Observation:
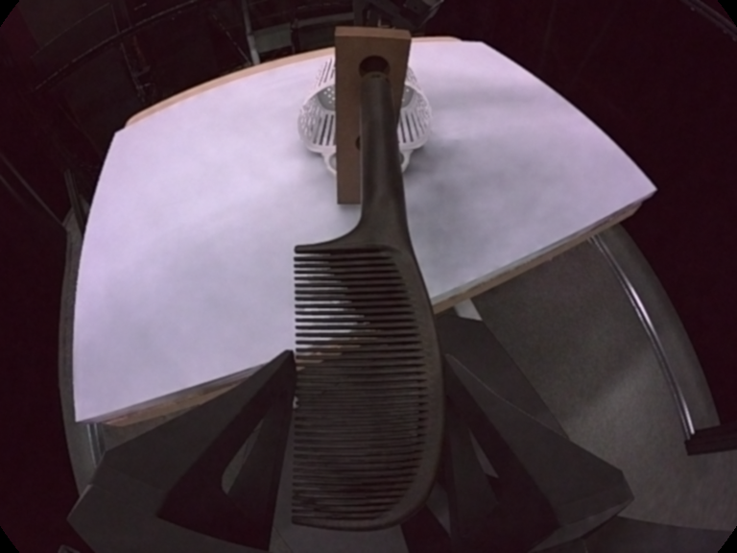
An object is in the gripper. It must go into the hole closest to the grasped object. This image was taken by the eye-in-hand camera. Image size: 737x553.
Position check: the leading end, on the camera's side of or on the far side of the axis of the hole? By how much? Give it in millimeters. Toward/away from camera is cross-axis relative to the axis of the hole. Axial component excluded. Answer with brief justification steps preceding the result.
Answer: Leading end at x=375, y=83, hole at x=374, y=69
Gap along the axis ≈ 17.3 mm
Pushed straight in, it lands at x=374, y=72
Its miss has a component of 3.0 px away from the camera
Scale that way ≈ 1.33 px/mm
Offset = 3.0 / 1.33 = 2.3 mm
Final answer: Far side, 2.3 mm
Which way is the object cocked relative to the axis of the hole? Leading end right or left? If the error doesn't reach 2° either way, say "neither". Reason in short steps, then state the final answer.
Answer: Leading end at x=375, y=83
50 mm back along its center line: x=379, y=135
If it were straight, that would be at x=380, y=129
The difference has a component of 1.3 px left
At about 2.08 px/mm, that's 1.3 / 2.08 = 0.6 mm
Its rear end leans asin(0.6 / 50) = 1° that way, so its leading end points right
Final answer: neither
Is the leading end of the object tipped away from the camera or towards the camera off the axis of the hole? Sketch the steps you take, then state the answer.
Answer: If it were straight, the object would be seen about 27° from end-on
It's seen about 31° from end-on
Its rear end leans 31 - 27 = 4° away from the camera, so its leading end points towards the camera
Final answer: Towards
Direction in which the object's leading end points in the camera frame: [-0.03, -0.92, 0.39]
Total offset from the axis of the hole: 2.3 mm
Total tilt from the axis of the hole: 4°
